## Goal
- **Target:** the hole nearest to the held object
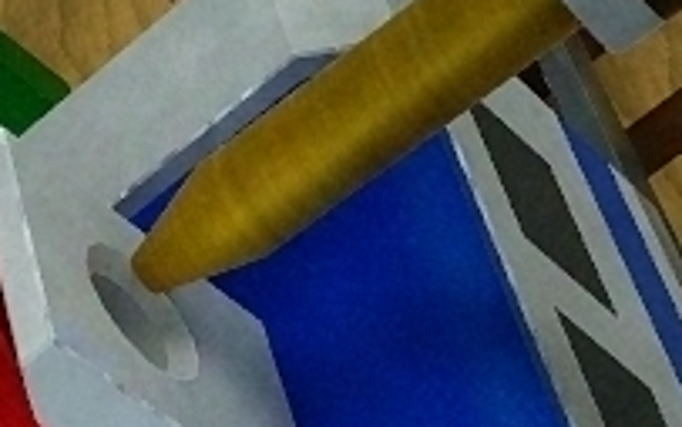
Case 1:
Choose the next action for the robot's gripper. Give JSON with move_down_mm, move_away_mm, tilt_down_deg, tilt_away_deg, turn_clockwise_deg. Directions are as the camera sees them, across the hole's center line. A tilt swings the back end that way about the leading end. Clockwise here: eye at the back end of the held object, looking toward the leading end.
{"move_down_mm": 1.9, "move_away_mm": -4.3, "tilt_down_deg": -1, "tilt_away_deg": 0, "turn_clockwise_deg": 0}

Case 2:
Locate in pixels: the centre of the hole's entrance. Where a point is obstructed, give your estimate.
(140, 312)

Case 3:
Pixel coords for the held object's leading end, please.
(144, 275)

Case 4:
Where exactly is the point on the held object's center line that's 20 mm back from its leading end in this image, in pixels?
(369, 108)

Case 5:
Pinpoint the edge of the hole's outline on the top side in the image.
(95, 253)

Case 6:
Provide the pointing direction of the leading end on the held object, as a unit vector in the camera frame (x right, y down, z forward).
[-0.76, 0.53, 0.37]

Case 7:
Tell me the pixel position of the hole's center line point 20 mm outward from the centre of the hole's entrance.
(367, 140)

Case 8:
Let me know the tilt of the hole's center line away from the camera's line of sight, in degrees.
70 deg

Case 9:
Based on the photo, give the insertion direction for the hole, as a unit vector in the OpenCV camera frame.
[-0.76, 0.54, 0.37]

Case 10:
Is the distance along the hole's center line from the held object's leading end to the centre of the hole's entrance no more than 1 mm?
Yes

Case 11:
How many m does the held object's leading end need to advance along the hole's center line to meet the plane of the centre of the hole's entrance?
0.0004 m

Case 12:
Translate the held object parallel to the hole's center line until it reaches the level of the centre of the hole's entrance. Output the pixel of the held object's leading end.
(140, 278)
